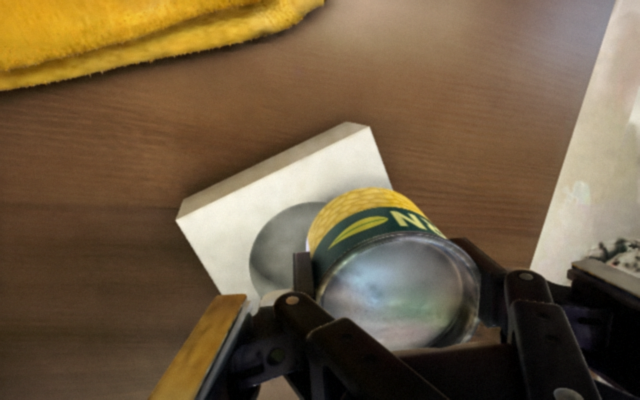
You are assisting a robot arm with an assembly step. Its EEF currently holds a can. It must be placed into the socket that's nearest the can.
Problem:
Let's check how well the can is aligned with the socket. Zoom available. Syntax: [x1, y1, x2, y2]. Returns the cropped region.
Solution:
[220, 30, 590, 400]
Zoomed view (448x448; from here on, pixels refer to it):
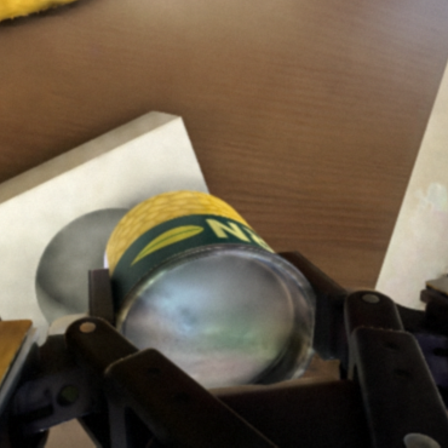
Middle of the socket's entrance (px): (111, 280)
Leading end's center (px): (178, 260)
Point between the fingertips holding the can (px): (190, 277)
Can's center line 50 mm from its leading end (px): (211, 332)
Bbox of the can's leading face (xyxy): [104, 189, 250, 324]
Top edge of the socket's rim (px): (110, 208)
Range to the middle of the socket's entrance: 19.4 cm
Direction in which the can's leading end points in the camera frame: [-0.09, -0.34, 0.94]
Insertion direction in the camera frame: [-0.25, -0.26, 0.93]
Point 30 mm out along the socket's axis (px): (129, 314)
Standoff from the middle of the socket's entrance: 6.2 mm
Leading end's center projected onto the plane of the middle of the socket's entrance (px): (173, 255)

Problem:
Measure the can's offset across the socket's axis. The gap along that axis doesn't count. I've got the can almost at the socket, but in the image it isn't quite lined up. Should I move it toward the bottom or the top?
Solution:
bottom

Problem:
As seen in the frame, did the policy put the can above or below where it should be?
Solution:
Above

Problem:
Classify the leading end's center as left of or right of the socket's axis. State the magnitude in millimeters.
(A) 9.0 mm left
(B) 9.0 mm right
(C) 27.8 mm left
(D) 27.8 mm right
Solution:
D

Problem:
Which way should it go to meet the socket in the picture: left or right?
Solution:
Left

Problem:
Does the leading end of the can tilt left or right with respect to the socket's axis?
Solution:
Right

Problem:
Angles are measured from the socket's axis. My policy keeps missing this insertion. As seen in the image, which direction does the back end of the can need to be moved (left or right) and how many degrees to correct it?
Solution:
Right, 9 degrees

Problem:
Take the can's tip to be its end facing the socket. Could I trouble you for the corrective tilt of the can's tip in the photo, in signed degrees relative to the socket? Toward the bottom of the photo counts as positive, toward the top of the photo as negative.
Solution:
+4°
